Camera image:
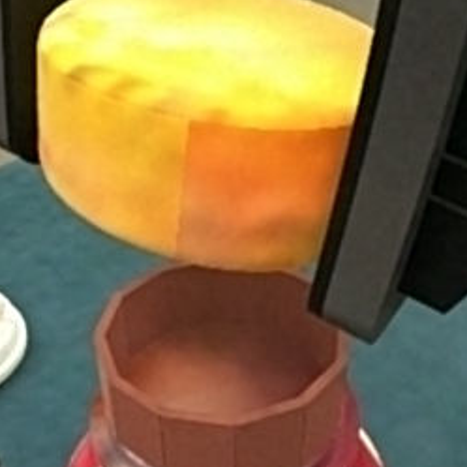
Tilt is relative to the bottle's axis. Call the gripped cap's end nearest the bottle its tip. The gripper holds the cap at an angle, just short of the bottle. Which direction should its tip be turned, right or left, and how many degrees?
Right, 9 degrees
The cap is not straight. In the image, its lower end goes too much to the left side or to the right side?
left
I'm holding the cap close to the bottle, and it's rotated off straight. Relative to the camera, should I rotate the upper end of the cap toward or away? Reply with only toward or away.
away
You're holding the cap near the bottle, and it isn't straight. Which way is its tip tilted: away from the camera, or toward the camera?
away
